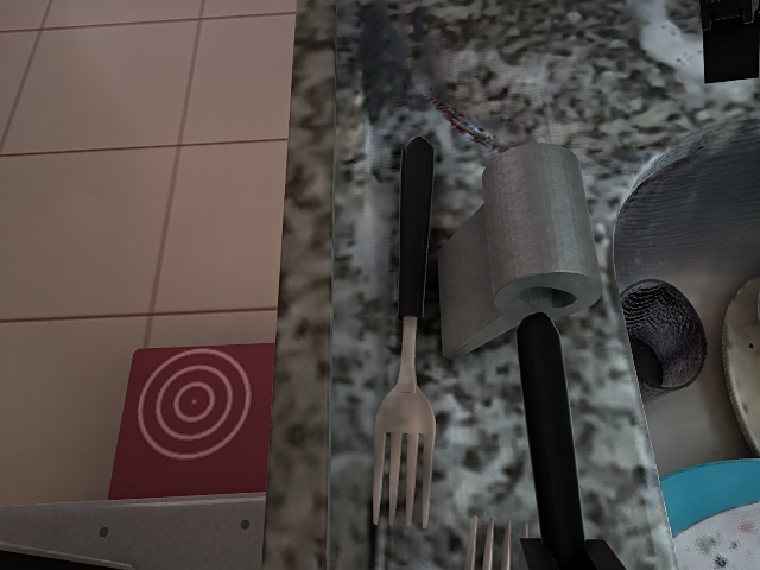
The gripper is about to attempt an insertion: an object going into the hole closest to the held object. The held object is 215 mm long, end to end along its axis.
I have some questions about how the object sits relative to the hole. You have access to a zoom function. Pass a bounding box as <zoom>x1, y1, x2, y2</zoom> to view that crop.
<zoom>420, 240, 670, 490</zoom>
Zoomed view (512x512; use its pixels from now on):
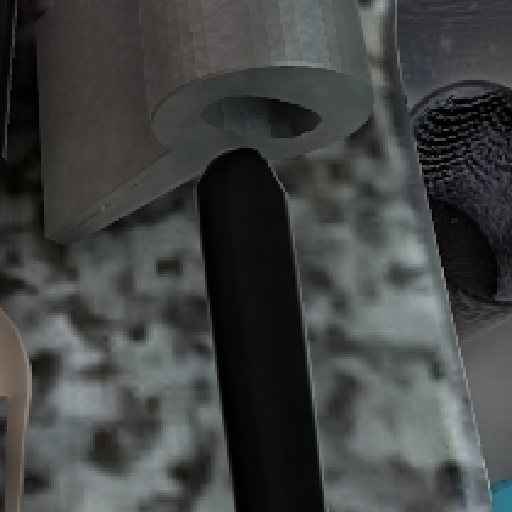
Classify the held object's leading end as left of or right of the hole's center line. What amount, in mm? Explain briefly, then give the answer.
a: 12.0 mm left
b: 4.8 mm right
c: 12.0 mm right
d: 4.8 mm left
Leading end at (236, 157), hole at (261, 117)
Gap along the axis ≈ 7.0 mm
Pushed straight in, it lands at (231, 120)
Its miss has a component of 29.4 px left
Scale that way ≈ 6.18 px/mm
Offset = 29.4 / 6.18 = 4.8 mm
So: d
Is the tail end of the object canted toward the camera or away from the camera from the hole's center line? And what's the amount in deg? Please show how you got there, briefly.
If it were straight, the object would be seen about 66° from end-on
It's seen about 66° from end-on
Its tail end leans 66 - 66 = 0°
So: 0°
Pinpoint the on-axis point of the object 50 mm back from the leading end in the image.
(276, 466)
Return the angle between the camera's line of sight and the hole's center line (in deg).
64°
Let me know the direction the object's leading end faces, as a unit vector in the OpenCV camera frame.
[0.00, -0.88, 0.47]
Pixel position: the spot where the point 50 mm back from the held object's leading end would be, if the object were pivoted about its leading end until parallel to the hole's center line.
(276, 466)
